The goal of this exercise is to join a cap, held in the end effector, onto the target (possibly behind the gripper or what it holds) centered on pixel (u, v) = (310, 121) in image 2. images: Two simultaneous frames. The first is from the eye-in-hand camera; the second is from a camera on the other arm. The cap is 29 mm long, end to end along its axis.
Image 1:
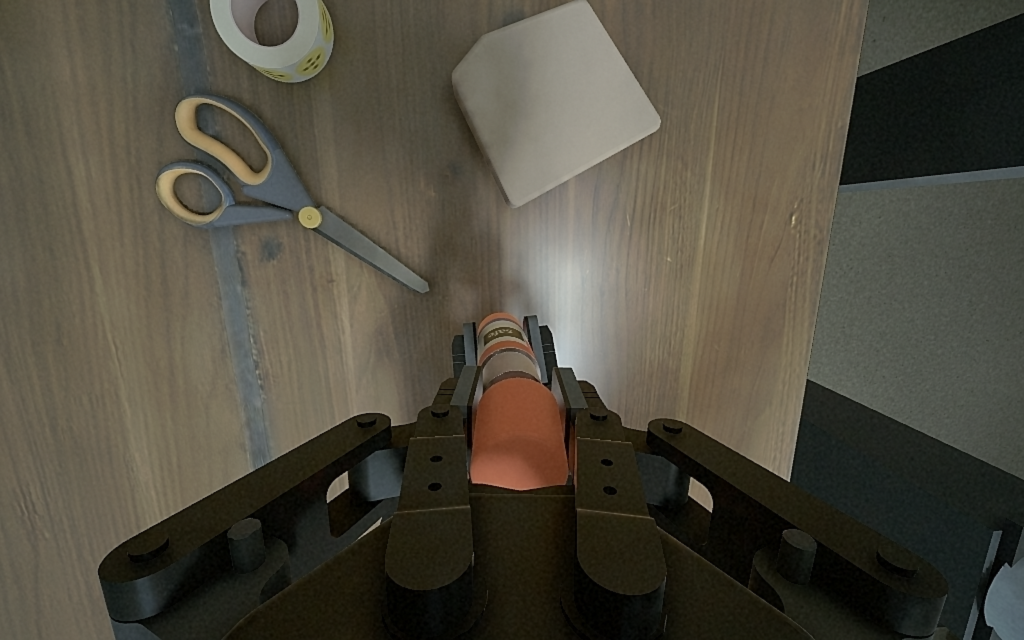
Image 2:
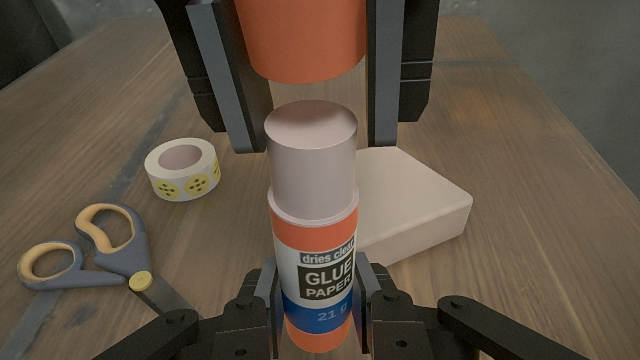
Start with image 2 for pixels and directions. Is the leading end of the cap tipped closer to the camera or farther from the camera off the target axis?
farther
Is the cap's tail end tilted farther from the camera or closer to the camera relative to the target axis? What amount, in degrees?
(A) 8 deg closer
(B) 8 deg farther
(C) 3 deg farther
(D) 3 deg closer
A
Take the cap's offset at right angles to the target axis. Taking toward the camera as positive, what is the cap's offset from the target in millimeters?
-3.1 mm
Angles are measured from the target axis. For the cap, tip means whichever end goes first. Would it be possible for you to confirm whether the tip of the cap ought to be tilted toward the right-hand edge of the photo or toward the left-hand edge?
It ought to be tilted toward the left-hand edge.
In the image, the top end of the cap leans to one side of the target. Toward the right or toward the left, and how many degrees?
Toward the left, 5°
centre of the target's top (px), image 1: x=514, y=400
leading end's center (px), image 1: x=517, y=413
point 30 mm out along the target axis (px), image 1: x=522, y=441
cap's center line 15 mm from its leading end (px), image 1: x=518, y=442
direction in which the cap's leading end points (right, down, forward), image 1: [0.00, -0.37, 0.93]
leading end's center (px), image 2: x=307, y=50
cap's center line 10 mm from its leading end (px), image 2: x=301, y=7
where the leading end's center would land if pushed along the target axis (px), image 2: x=310, y=115
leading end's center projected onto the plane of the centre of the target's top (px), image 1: x=513, y=393
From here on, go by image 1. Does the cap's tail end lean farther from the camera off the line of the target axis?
yes
